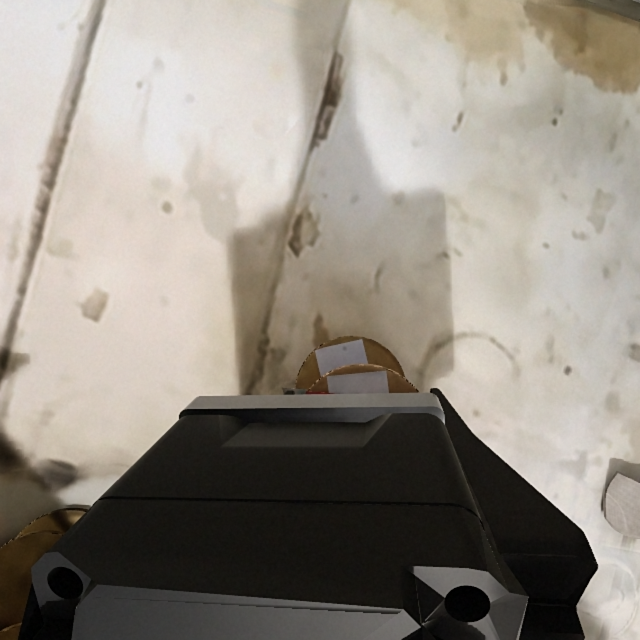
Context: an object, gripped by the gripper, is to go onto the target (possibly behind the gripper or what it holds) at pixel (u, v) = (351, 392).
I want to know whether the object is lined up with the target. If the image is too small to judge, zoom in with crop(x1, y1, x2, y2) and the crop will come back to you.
crop(230, 290, 490, 550)
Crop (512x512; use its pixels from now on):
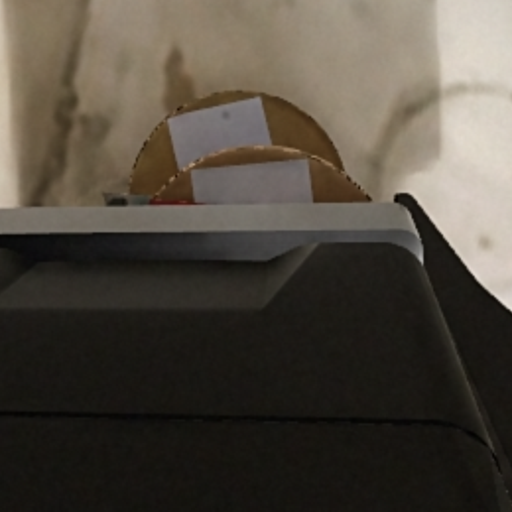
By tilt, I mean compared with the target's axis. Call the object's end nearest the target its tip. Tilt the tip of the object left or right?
Left
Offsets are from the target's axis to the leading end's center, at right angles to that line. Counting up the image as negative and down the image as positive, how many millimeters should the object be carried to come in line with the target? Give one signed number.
-9.7 mm
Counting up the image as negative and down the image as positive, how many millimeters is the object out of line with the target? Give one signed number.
+9.7 mm
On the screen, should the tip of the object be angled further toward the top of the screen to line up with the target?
No
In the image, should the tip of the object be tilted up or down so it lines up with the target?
down
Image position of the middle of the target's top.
(239, 202)
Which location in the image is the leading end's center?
(262, 275)
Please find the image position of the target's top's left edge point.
(126, 204)
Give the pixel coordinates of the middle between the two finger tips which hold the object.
(258, 216)
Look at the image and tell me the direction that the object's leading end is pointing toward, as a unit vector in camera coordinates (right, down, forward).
[0.13, -0.12, 0.98]
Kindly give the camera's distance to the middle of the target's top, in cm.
20.3 cm
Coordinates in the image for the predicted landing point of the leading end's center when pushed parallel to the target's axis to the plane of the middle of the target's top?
(237, 241)
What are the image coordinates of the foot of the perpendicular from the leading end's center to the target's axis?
(265, 229)
